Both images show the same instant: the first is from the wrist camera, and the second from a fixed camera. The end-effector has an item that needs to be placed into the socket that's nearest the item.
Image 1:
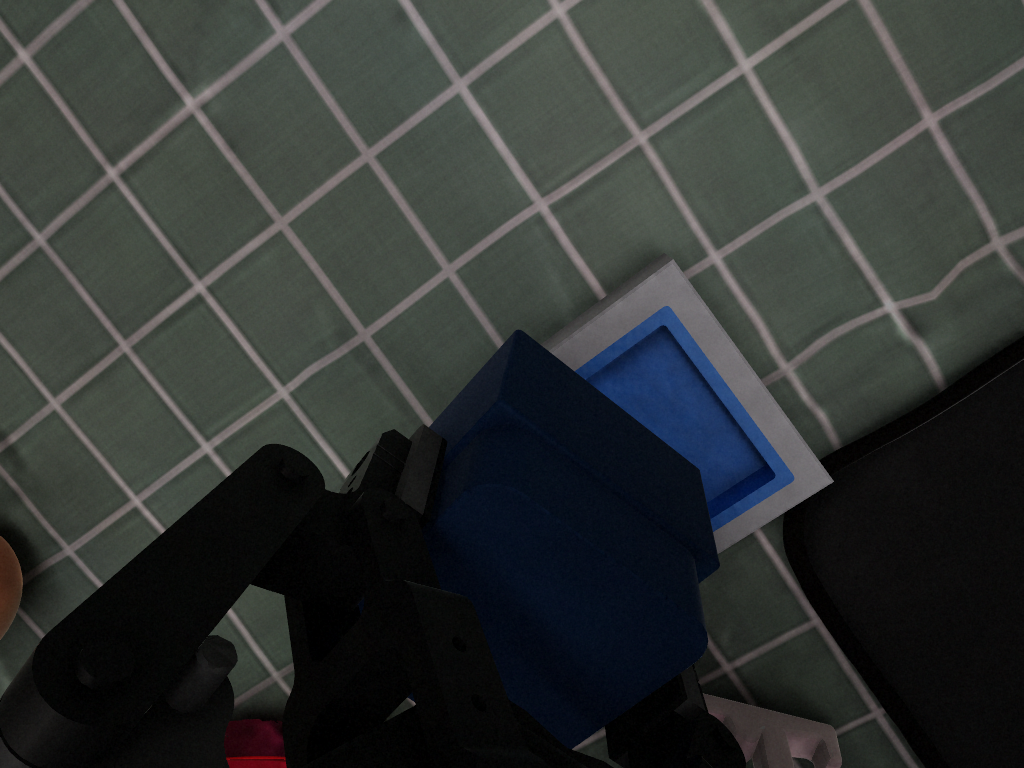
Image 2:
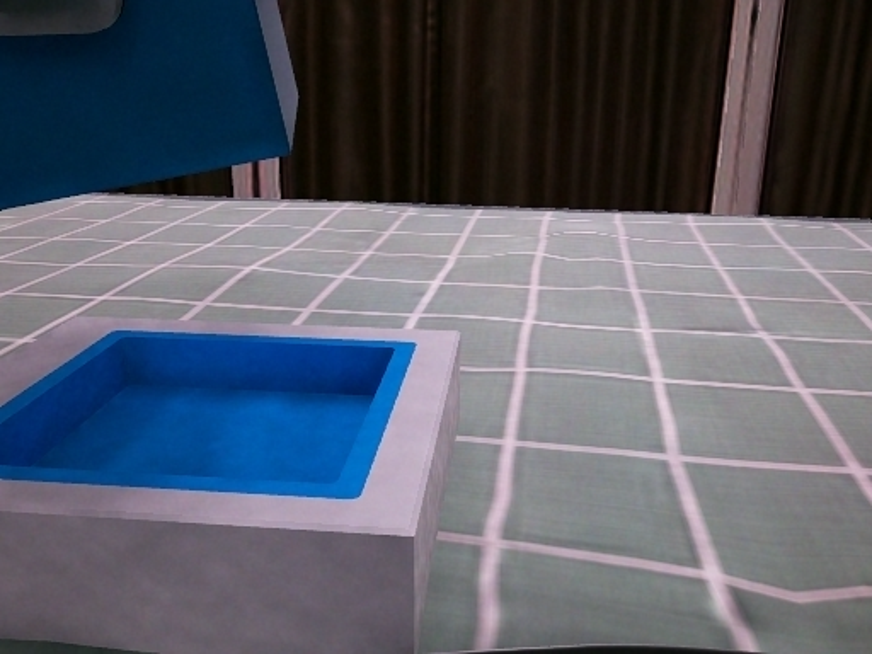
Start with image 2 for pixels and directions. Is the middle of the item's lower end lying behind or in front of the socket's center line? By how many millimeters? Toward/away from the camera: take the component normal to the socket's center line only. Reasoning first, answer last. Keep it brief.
Image 2: leading end at [148, 149], socket at [208, 395]
Image 1: leading end at [535, 476], socket at [640, 457]
Let g be the gap along the axis, d the offset away from image 2's camera, and s the offset to the right in image 2
s ≈ -7.4 mm
In image 2 it looks 53.1 mm out along the axis: 0.93 g + 0.37 d + 0.01 s = 53.1
In image 1 it looks -1.3 mm out along the axis: 0.36 g - 0.66 d - 0.66 s = -1.3
Solving: g = 43.9 mm, d = 33.3 mm
Final answer: behind, 33.3 mm
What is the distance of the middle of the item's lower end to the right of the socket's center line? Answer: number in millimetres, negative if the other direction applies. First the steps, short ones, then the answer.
Leading end at [148, 149], socket at [208, 395]
Gap along the axis ≈ 43.9 mm
Pushed straight in, it lands at [167, 344]
Its miss has a component of 36.4 px to the left
Scale that way ≈ 4.93 px/mm
Offset = 36.4 / 4.93 = 7.4 mm
Final answer: -7.4
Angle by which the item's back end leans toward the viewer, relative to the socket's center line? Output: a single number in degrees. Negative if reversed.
+4
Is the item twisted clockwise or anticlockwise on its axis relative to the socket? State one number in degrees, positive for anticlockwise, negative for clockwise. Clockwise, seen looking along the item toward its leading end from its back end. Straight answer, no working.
+12
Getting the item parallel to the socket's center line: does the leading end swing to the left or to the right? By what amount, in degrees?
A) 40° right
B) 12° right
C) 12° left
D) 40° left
C
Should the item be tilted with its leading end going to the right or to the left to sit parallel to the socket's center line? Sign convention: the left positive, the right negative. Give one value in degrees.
+12
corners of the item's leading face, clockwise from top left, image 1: [518, 326], [702, 470], [550, 599], [379, 481]
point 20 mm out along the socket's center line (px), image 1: [645, 480]
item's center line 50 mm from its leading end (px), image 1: [517, 607]
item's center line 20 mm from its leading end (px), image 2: [118, 52]
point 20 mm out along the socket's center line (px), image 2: [200, 296]
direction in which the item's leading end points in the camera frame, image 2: [0.16, 0.89, 0.43]
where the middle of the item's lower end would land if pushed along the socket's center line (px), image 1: [541, 426]
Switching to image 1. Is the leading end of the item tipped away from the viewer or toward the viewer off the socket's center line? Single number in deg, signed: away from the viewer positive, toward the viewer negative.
-12
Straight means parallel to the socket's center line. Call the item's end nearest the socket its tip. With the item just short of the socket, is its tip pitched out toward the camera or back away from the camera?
Out toward the camera
